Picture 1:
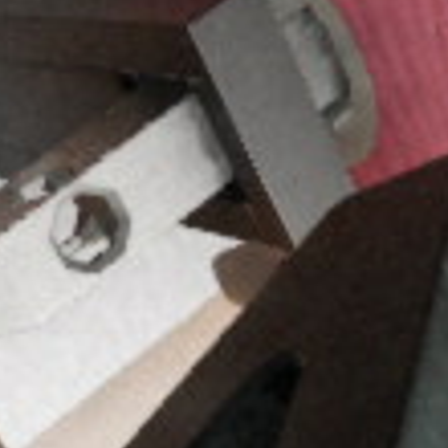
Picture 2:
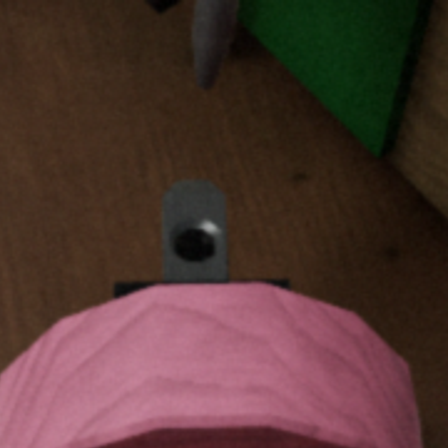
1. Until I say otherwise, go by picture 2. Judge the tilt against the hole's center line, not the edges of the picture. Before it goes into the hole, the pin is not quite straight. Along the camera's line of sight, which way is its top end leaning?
Away from the camera
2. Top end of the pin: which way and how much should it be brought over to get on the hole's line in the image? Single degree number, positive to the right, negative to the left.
-7°
